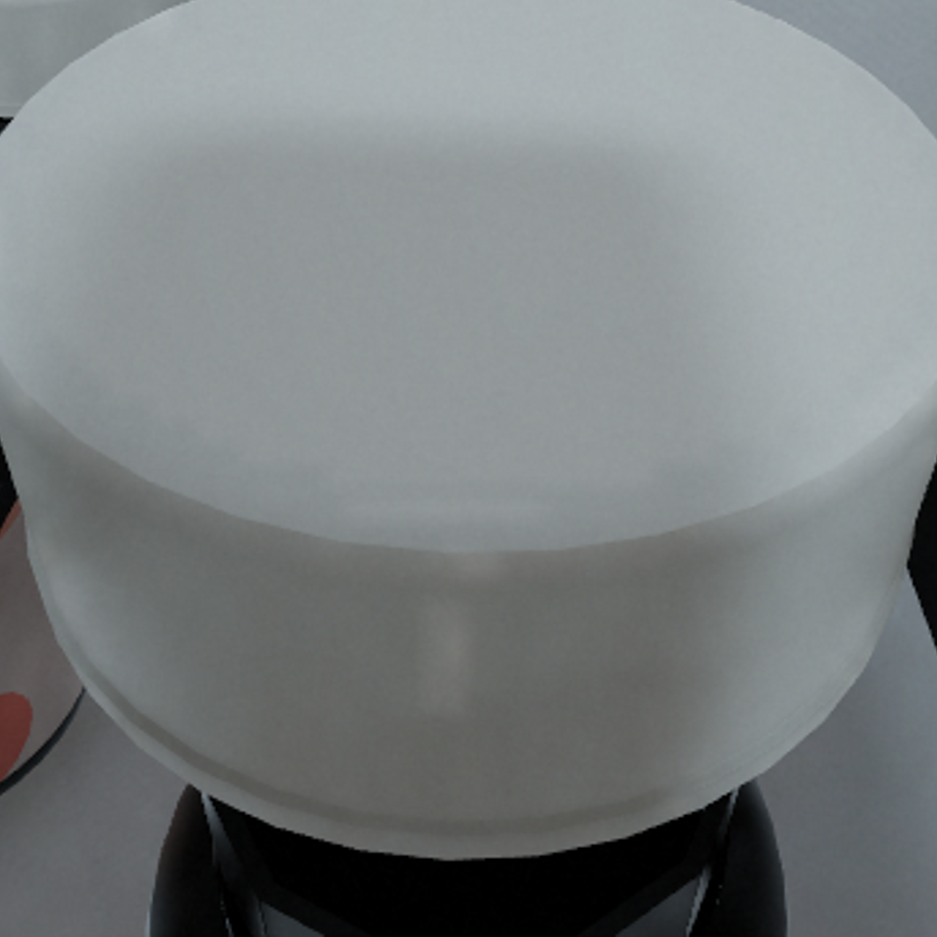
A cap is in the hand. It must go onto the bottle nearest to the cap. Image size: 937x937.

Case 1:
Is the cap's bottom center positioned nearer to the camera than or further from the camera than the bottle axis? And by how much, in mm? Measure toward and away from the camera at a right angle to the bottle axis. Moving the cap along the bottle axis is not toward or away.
4.7 mm nearer
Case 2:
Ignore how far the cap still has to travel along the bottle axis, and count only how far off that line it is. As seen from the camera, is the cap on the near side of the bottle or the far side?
near
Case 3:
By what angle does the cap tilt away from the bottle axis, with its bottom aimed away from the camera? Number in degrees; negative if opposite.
0
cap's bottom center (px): [480, 438]
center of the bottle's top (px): [474, 689]
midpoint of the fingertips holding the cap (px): [486, 262]
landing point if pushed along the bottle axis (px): [475, 745]
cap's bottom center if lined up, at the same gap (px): [479, 382]
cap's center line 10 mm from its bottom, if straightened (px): [482, 305]
